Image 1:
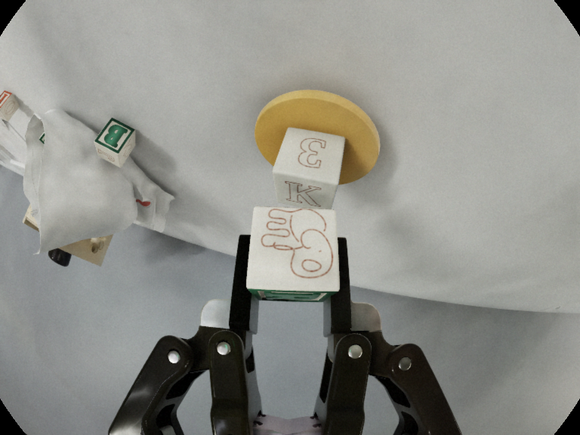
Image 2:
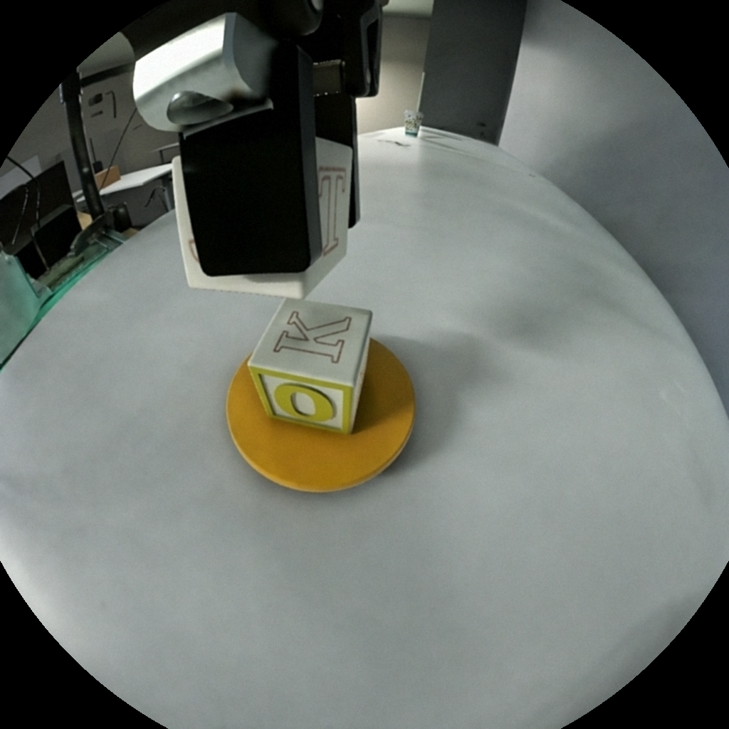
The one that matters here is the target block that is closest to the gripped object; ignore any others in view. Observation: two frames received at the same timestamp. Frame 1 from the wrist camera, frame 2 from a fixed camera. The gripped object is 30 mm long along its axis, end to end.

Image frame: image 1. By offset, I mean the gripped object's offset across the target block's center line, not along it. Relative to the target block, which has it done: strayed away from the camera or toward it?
toward
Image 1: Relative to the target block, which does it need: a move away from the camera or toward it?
away
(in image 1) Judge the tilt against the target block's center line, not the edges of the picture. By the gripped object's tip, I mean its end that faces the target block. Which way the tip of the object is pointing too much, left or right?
It points too much to the left.
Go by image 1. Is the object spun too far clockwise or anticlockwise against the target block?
clockwise
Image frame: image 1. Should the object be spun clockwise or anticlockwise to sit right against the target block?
anticlockwise
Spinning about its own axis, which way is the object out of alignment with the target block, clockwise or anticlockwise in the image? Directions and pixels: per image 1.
It's out clockwise.
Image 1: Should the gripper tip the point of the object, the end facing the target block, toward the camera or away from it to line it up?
Toward the camera
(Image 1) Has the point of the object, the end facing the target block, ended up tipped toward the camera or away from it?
Away from it
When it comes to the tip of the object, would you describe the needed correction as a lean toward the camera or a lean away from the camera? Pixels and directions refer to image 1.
Toward
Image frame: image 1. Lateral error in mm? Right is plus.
-1.3 mm
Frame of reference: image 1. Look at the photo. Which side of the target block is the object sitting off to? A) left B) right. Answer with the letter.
A
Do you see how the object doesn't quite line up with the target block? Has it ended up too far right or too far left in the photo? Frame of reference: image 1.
It's ended up too far left.
